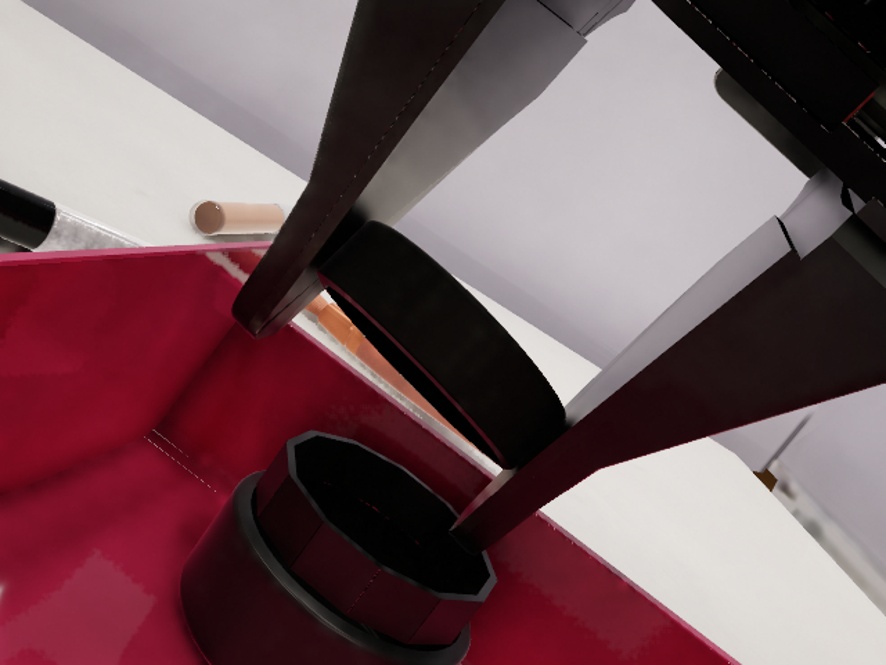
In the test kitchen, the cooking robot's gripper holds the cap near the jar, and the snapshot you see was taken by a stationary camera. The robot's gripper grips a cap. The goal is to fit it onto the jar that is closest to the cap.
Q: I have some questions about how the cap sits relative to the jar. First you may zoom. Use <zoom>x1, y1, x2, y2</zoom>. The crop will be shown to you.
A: <zoom>140, 125, 680, 665</zoom>
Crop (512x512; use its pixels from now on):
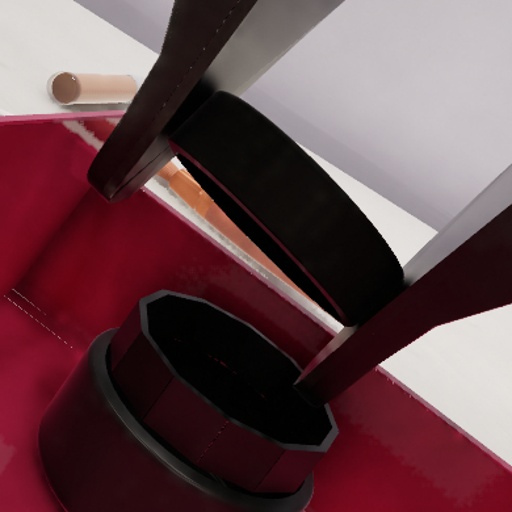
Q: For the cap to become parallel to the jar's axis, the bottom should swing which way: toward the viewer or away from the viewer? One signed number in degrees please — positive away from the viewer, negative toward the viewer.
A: 19
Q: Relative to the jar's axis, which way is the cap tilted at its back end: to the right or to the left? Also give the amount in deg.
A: Right, 9 degrees
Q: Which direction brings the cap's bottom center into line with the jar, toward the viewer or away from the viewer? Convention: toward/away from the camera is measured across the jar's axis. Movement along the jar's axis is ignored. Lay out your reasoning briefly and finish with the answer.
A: Bottom at (257, 237), jar at (240, 366)
Gap along the axis ≈ 18.2 mm
Pushed straight on, it lands at (200, 316)
Its miss has a component of 16.8 px away from the viewer
Scale that way ≈ 2.06 px/mm
Offset = 16.8 / 2.06 = 8.2 mm
Final answer: Toward
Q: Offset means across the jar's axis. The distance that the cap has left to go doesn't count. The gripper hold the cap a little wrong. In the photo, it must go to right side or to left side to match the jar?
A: Right side
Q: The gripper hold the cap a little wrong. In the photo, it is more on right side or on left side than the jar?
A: Left side
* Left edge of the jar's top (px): (143, 295)
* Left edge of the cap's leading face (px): (164, 142)
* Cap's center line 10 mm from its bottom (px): (297, 198)
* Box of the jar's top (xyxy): [139, 290, 337, 451]
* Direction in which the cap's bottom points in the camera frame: [-0.71, 0.69, -0.12]
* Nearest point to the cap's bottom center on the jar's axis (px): (301, 284)
